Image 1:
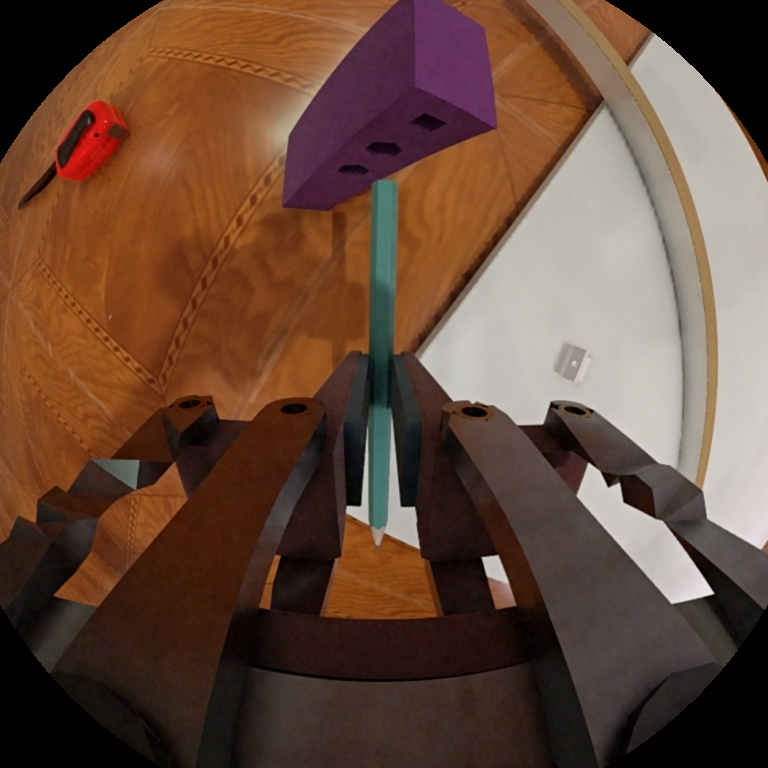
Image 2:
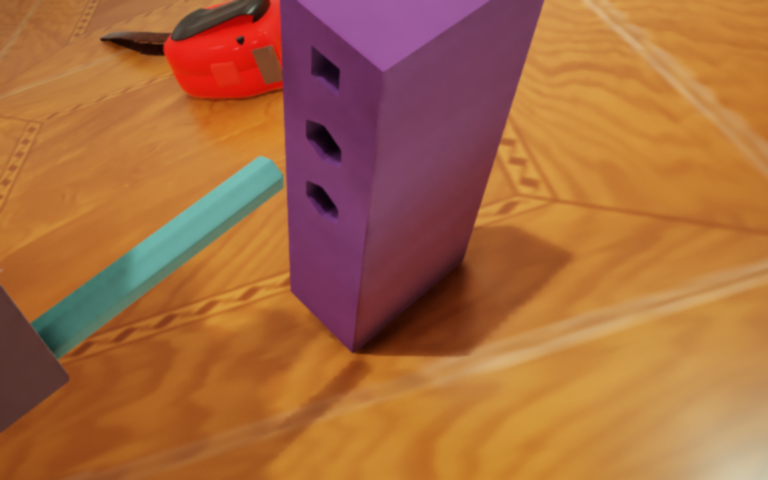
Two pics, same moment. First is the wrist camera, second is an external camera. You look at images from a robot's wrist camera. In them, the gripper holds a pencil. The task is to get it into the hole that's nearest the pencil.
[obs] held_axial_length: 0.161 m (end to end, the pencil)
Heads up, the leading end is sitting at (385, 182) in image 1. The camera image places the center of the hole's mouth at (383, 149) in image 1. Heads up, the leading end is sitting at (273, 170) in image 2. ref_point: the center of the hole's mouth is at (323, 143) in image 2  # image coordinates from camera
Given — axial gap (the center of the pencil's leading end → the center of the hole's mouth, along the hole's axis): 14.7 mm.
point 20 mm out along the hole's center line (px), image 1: (381, 198)
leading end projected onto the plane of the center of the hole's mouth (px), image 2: (322, 136)
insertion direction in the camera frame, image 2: [0.72, -0.56, 0.41]
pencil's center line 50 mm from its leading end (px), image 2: (83, 312)
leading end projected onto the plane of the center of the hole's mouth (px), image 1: (386, 147)
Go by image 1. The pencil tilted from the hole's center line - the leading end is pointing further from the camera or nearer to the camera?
nearer
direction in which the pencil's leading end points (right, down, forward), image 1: [0.02, -0.95, -0.32]
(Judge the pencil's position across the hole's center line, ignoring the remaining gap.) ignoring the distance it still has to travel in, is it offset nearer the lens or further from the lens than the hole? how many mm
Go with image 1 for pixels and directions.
nearer the lens, 2.1 mm
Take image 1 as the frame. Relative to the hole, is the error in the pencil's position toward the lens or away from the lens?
Toward the lens
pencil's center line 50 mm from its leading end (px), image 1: (381, 324)
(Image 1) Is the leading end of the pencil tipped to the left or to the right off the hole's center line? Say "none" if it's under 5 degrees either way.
none
